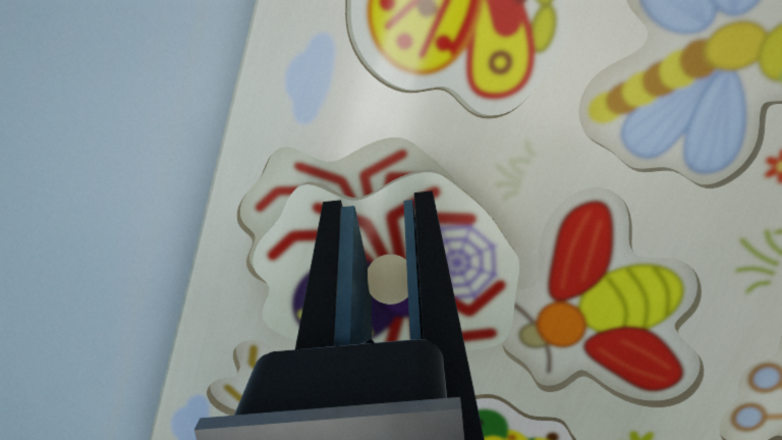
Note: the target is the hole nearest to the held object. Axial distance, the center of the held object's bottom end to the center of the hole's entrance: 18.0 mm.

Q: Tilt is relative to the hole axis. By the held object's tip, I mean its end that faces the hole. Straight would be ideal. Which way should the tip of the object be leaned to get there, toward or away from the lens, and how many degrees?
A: Toward the lens, 6°
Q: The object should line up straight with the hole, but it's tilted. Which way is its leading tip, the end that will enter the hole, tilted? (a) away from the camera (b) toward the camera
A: a
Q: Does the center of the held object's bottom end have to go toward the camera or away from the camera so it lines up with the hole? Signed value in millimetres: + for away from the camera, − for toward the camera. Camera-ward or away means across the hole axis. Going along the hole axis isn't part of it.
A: -2.1
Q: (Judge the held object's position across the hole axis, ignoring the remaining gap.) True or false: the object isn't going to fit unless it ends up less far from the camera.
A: True
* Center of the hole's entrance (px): [357, 239]
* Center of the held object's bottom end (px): [385, 281]
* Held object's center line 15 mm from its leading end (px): [382, 303]
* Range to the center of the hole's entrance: 19.4 cm
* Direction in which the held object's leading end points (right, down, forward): [0.04, -0.26, 0.97]
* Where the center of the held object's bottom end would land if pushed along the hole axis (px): [390, 253]
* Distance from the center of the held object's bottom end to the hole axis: 10.3 mm
